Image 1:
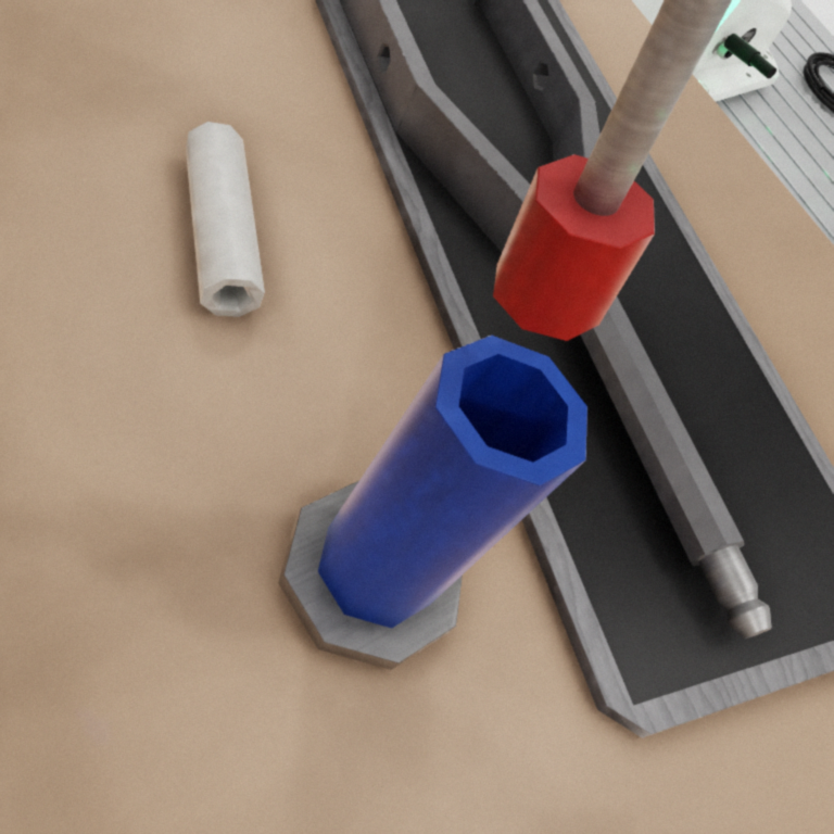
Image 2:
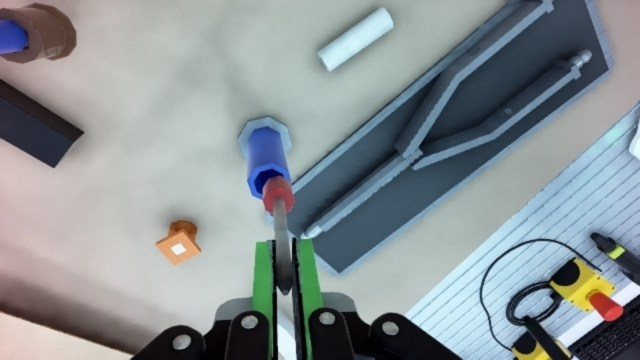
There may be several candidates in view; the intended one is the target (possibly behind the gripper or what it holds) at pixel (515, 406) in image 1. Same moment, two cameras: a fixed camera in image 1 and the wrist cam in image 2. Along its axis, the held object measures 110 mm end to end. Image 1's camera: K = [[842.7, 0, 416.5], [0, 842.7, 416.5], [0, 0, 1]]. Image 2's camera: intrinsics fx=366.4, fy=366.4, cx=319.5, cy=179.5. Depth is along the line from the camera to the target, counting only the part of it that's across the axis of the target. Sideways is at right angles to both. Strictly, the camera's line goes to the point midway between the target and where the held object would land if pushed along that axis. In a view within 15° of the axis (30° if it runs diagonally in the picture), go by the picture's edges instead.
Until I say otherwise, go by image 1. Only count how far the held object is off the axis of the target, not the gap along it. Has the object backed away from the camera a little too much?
Yes

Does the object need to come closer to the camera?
Yes.

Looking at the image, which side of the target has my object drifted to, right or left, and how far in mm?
Left, 7.7 mm

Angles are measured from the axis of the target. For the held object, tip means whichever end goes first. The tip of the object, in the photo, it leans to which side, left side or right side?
right

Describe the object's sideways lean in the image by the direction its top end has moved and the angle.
Left, 7°
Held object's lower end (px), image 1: [547, 295]
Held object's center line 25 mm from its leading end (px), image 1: [607, 177]
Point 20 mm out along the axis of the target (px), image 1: [569, 342]
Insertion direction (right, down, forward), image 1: [-0.36, 0.51, 0.78]
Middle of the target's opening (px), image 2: [269, 183]
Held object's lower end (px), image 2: [277, 189]
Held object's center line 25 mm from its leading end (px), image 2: [278, 204]
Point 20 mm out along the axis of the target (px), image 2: [271, 197]
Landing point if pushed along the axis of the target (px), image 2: [275, 174]
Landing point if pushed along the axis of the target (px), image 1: [489, 371]

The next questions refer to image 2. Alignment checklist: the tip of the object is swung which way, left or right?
right

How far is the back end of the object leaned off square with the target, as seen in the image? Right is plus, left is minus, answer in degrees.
-2°
